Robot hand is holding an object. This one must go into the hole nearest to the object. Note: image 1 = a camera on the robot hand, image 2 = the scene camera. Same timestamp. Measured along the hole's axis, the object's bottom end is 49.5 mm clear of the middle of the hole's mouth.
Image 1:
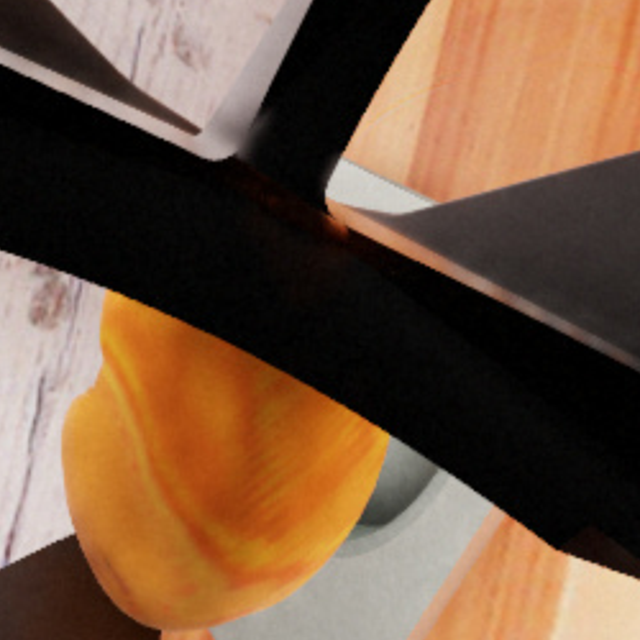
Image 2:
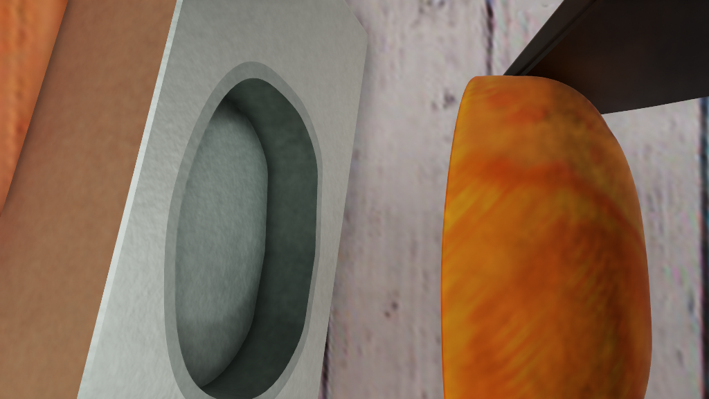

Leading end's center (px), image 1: (248, 399)
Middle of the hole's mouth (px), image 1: (347, 391)
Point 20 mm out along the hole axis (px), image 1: (301, 395)
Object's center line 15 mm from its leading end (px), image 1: (180, 408)
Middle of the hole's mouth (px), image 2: (259, 237)
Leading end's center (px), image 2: (479, 270)
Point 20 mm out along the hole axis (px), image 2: (342, 240)
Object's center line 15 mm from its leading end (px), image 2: (574, 273)
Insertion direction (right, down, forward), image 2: [-0.91, 0.00, 0.42]
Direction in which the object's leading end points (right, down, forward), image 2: [-0.91, 0.03, 0.42]
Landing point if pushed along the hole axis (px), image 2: (235, 258)
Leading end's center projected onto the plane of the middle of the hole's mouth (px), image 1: (383, 387)
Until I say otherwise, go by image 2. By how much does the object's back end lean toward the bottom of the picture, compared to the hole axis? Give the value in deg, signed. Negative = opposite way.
-1.5
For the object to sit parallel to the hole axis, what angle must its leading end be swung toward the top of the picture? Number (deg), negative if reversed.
+1.5
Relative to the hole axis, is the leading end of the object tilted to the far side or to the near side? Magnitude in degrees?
0.7° to the far side
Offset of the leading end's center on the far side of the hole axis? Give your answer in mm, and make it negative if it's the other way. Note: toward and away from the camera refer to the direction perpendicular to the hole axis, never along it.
-8
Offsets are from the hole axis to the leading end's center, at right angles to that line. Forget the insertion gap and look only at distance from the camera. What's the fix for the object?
Move it away from the camera.
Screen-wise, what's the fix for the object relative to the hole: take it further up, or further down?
Take it further up on the screen.
